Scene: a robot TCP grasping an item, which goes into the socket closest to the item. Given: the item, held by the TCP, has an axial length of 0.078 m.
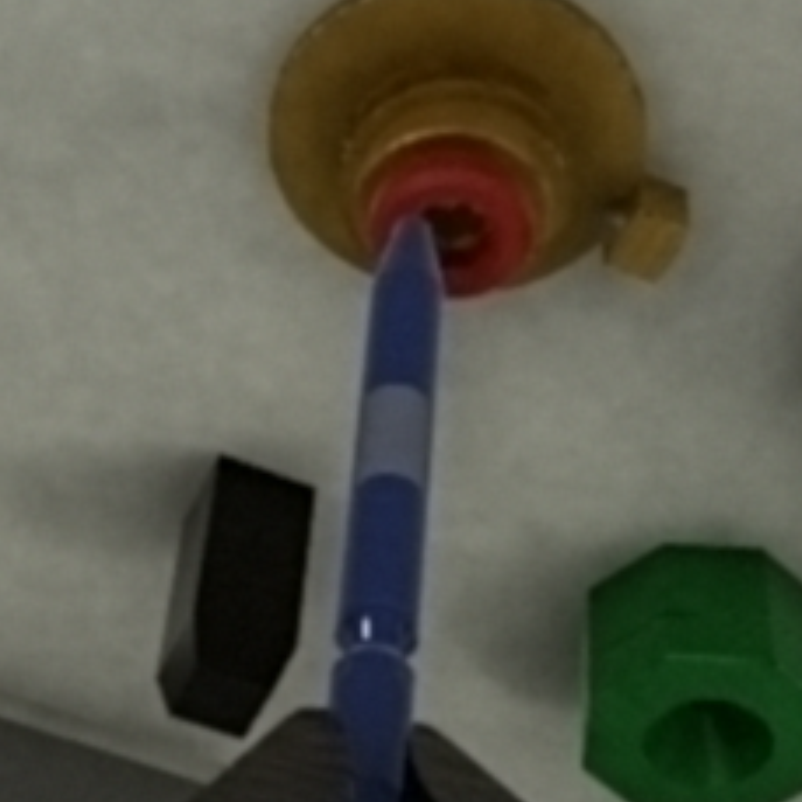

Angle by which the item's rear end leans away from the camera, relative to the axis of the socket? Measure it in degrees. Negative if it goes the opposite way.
4
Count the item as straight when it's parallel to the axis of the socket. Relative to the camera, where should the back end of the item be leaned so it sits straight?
Toward the camera
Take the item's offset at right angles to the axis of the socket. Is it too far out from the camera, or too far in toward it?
Too far in toward the camera, 3.4 mm.
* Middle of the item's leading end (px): (413, 226)
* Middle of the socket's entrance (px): (450, 242)
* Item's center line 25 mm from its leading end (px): (398, 387)
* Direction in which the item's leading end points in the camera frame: [0.07, -0.68, 0.73]
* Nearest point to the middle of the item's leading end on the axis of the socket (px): (449, 254)
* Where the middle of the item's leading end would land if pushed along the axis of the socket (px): (413, 214)
